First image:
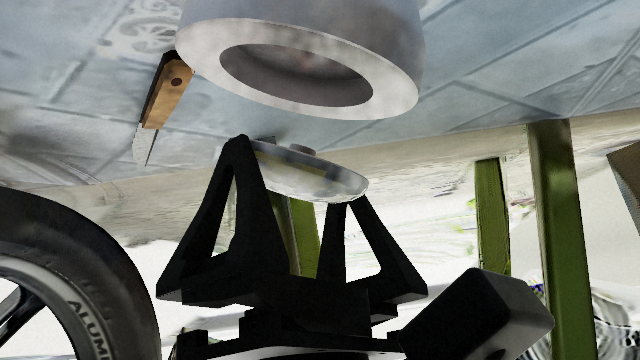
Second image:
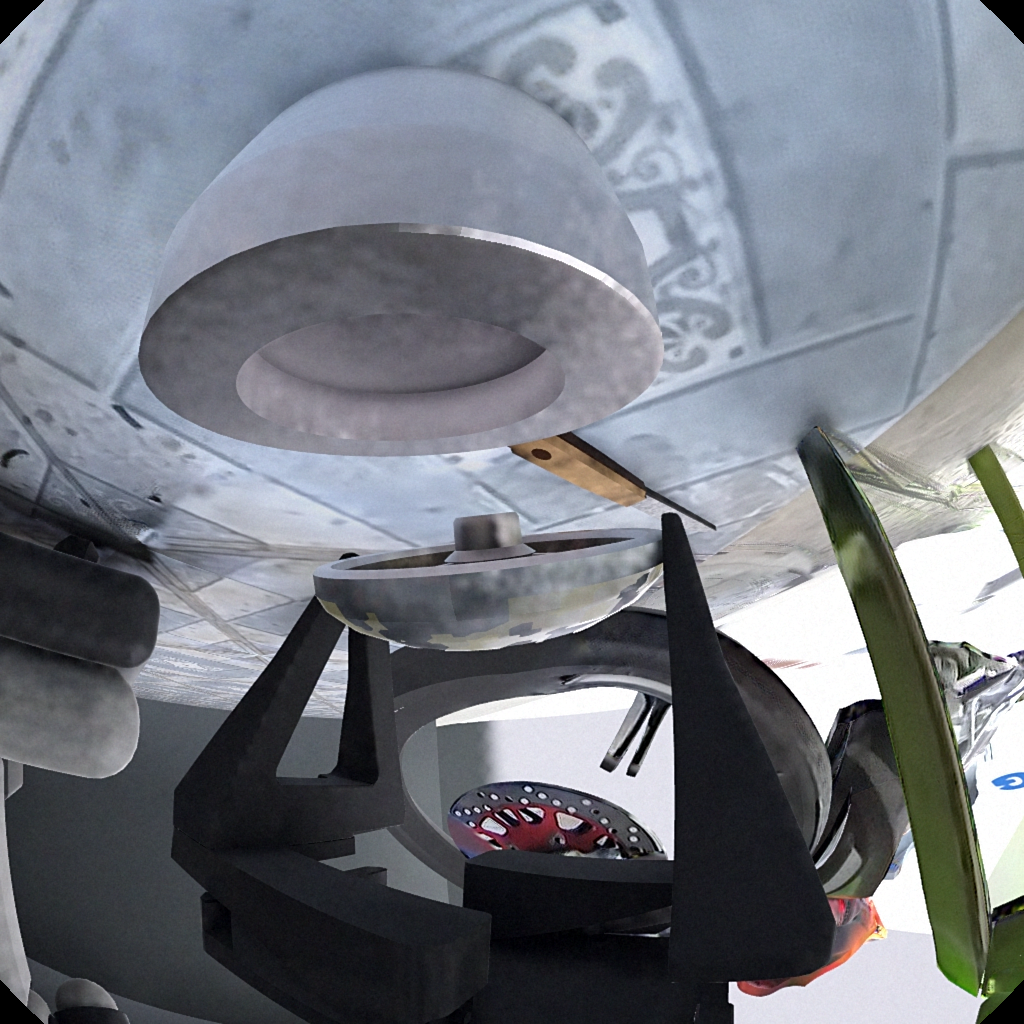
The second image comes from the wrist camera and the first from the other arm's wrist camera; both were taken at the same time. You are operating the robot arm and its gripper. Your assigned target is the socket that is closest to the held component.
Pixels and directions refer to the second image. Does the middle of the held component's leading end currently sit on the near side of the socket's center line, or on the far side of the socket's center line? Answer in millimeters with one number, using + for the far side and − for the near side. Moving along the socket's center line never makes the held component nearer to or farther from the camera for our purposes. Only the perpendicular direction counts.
-5.7
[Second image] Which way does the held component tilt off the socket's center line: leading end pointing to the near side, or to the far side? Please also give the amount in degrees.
near side, 6°
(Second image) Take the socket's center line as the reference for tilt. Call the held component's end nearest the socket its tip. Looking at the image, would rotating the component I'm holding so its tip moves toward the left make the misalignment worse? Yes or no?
Yes
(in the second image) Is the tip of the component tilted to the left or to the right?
The tip is tilted to the left.
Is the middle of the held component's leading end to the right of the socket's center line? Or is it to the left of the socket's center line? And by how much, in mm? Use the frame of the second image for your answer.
right, 18.6 mm
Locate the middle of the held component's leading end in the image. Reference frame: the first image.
(303, 147)
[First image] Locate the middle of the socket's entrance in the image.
(296, 79)
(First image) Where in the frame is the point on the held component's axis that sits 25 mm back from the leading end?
(289, 193)
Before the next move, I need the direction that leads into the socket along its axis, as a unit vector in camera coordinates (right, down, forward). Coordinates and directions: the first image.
[0.21, -0.96, 0.17]
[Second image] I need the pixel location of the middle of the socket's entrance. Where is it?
(400, 396)
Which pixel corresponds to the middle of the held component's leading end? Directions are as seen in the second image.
(485, 514)
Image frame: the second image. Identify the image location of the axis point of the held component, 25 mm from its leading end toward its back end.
(498, 626)
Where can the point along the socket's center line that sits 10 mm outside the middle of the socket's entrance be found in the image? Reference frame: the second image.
(400, 436)
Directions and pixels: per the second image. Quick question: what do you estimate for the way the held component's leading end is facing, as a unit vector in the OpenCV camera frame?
[-0.11, -0.99, 0.01]
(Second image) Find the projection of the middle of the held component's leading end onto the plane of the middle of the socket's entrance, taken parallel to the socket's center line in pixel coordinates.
(479, 385)
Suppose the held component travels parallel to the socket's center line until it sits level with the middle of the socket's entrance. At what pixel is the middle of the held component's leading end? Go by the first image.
(315, 93)
